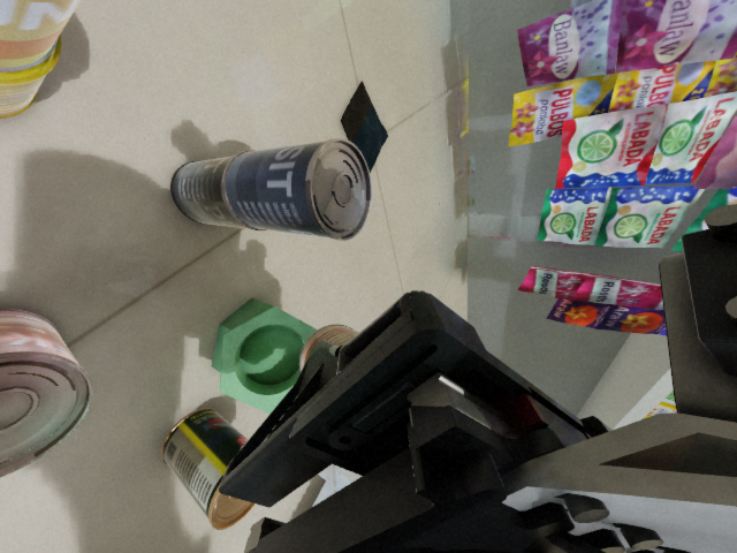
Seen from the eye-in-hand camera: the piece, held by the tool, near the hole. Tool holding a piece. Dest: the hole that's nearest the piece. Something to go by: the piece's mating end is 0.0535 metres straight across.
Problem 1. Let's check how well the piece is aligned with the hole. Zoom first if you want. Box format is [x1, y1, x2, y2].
[180, 230, 420, 470]
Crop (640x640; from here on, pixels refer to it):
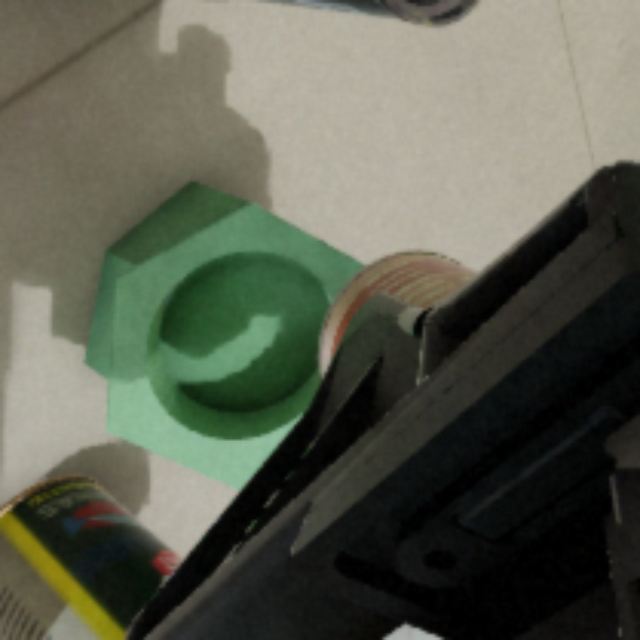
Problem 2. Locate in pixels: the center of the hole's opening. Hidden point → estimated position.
x=247, y=343
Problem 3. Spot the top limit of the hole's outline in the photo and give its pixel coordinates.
x=251, y=251
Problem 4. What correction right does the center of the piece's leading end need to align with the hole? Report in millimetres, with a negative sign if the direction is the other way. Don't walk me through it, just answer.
-45.8
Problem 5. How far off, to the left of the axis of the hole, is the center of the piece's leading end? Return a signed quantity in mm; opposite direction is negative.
-45.8
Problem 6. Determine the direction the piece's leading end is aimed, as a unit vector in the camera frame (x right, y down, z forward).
[-0.41, 0.05, 0.91]
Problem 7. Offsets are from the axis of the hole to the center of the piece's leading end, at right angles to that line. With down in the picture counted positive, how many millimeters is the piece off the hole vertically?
-3.9 mm
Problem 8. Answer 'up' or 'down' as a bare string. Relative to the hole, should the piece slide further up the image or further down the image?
down
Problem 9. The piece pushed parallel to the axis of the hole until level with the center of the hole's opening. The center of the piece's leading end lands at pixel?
x=390, y=323
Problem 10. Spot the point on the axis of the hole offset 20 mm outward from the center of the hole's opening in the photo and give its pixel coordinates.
x=245, y=356
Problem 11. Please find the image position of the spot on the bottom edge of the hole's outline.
x=242, y=439
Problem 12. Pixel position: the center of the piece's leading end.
x=410, y=342
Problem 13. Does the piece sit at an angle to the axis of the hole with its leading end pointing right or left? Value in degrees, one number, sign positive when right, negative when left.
-5
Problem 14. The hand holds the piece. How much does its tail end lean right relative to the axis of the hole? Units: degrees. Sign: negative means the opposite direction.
5
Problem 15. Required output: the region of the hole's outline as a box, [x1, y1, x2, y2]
[145, 251, 339, 439]
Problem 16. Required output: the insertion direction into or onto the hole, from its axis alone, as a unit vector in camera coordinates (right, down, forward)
[-0.33, 0.11, 0.94]
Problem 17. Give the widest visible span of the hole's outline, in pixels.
202 px
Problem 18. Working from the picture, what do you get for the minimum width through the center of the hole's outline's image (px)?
180 px
